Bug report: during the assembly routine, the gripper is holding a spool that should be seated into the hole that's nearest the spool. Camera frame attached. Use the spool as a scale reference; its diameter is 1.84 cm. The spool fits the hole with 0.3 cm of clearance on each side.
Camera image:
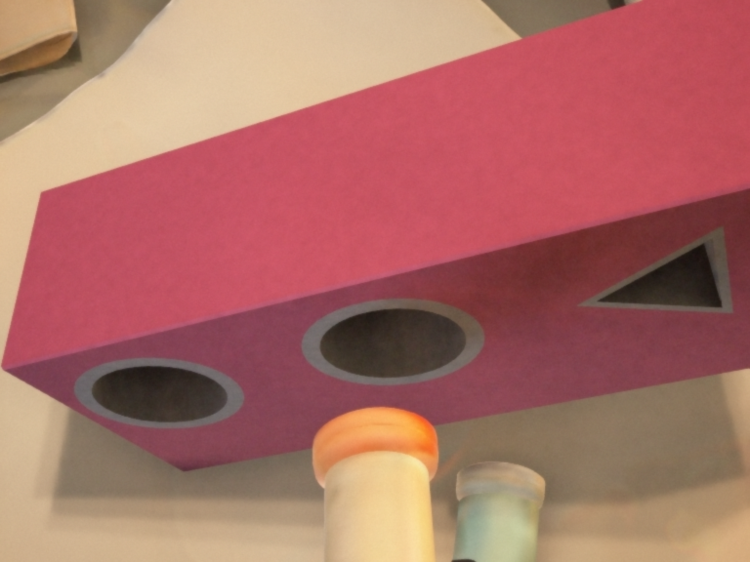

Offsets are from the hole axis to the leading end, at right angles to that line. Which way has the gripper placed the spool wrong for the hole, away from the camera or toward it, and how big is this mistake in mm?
Toward the camera, 6.3 mm.
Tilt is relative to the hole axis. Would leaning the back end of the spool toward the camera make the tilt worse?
Yes
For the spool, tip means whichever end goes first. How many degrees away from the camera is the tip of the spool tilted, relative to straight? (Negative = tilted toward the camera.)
12°
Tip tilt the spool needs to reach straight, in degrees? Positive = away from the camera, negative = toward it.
-12°
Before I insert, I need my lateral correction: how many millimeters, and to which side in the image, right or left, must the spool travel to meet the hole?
3.3 mm, right
